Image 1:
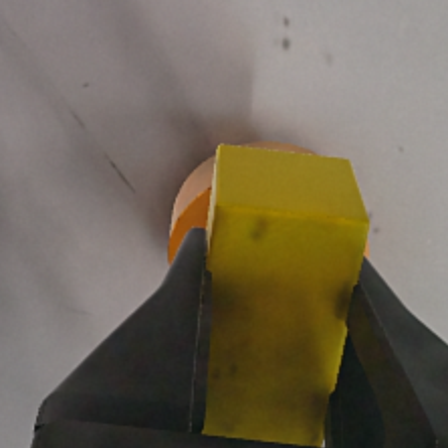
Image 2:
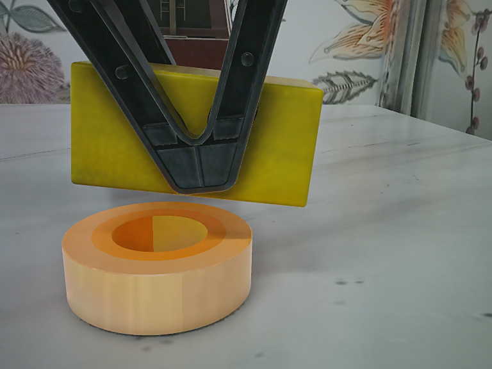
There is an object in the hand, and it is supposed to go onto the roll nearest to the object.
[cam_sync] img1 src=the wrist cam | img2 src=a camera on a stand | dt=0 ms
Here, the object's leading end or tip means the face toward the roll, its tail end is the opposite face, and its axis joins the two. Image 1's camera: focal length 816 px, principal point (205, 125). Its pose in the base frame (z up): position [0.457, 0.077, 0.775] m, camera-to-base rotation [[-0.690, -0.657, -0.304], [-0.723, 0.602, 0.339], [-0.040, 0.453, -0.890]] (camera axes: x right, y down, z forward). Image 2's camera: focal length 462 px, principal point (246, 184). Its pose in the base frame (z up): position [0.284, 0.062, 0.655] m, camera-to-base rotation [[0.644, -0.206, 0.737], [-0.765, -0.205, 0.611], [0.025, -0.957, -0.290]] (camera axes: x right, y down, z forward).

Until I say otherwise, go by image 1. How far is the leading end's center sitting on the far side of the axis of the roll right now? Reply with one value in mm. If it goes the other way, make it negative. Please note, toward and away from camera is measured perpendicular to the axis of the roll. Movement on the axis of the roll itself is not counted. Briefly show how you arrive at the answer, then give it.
Image 1: leading end at (266, 261), roll at (267, 258)
Image 2: leading end at (195, 179), roll at (160, 231)
Let g be the gap along the axis, d the offset away from image 1's camera, and s the offset to the right in image 1
s ≈ -0.4 mm
In image 1 it looks 0.6 mm out along the axis: 0.59 g + 0.81 d = 0.6
In image 2 it looks 13.5 mm out along the axis: 0.92 g - 0.38 s = 13.5
Solving: g = 14.5 mm, d = -9.8 mm
Answer: -9.8
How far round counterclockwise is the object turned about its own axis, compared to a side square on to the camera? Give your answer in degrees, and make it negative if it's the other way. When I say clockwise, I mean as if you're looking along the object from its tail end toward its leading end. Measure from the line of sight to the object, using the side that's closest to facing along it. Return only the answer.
-12
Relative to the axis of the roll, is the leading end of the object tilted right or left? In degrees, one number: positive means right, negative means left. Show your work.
Leading end at (266, 261)
20 mm back along its center line: (269, 312)
If it were straight, that would be at (268, 318)
The difference has a component of 1.6 px right
At about 4.74 px/mm, that's 1.6 / 4.74 = 0.3 mm
Its tail end leans asin(0.3 / 20) = 1° that way, so its leading end points left
Answer: -1
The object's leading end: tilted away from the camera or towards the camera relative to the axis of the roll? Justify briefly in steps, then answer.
Leading end at (266, 261)
20 mm back along its center line: (269, 312)
If it were straight, that would be at (268, 318)
The difference has a component of 6.0 px towards the camera
At about 3.71 px/mm, that's 6.0 / 3.71 = 1.6 mm
Its tail end leans asin(1.6 / 20) = 5° that way, so its leading end points away from the camera
Answer: Away
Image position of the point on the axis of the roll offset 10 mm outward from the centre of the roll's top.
(269, 283)
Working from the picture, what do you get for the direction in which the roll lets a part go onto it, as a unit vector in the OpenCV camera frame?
[0.04, -0.45, 0.89]
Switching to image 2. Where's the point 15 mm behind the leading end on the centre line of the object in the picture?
(199, 125)
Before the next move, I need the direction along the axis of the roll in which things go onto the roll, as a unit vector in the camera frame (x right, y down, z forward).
[-0.02, 0.96, 0.29]
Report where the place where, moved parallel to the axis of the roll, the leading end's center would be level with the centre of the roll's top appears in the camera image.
(195, 229)
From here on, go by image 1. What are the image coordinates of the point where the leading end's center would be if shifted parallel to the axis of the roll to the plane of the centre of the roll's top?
(264, 226)
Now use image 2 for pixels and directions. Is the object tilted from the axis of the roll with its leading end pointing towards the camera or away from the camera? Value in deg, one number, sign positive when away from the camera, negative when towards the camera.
1
